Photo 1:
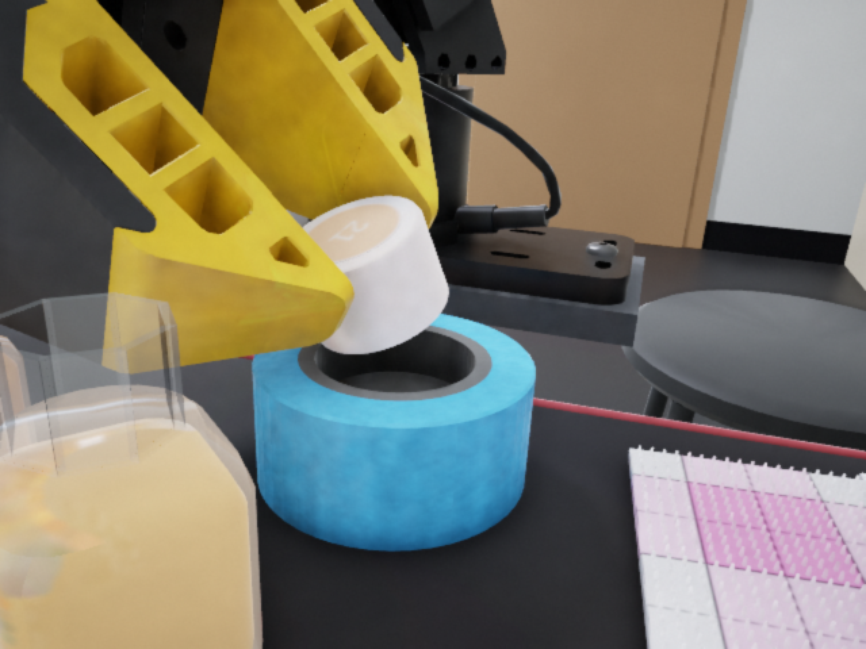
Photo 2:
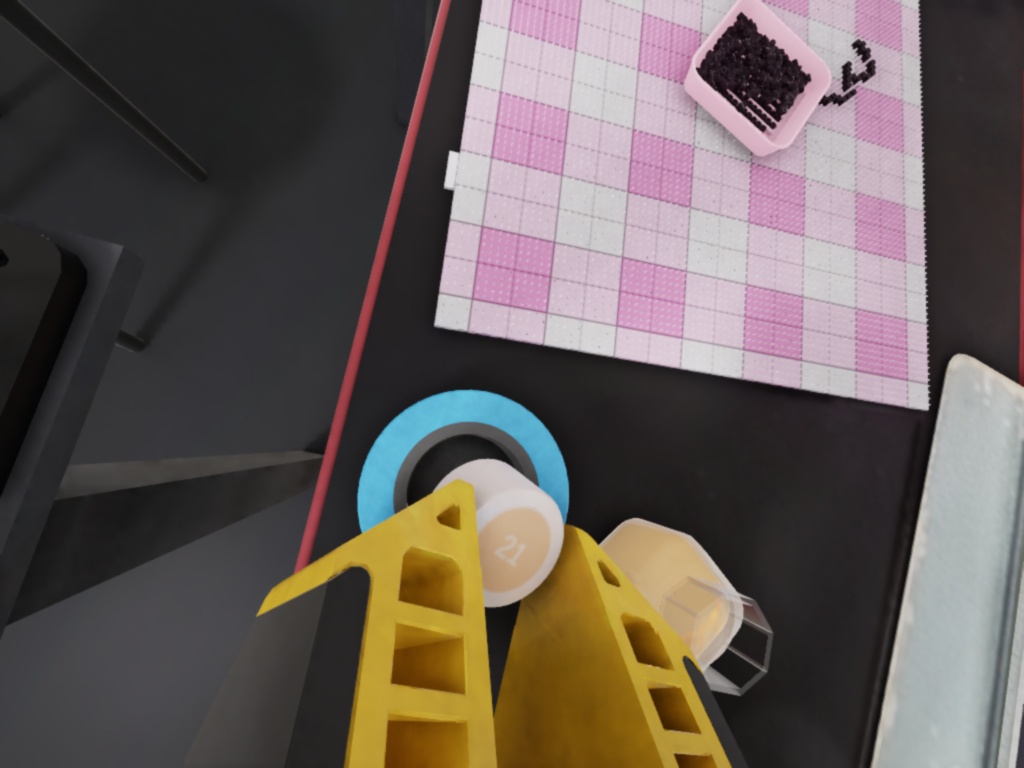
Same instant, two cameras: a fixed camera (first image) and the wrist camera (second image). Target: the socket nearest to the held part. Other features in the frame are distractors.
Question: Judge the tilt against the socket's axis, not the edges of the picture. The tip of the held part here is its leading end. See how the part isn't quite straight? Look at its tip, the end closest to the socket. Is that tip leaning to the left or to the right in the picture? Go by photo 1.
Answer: Right
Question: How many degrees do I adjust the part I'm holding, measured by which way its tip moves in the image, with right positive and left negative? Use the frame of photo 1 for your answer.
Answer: -20°
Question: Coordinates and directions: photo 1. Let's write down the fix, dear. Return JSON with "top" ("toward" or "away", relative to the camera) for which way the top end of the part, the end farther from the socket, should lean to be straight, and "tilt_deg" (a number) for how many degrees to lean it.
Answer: {"top": "away", "tilt_deg": 15}
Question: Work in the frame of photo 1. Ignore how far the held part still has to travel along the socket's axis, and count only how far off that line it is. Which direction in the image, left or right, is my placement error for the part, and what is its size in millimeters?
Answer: Left, 3 mm
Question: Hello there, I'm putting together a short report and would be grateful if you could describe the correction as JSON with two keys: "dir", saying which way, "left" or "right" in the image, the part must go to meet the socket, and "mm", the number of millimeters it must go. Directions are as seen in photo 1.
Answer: {"dir": "right", "mm": 3}
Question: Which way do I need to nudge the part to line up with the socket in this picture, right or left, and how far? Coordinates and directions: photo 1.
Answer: Right, 3 mm
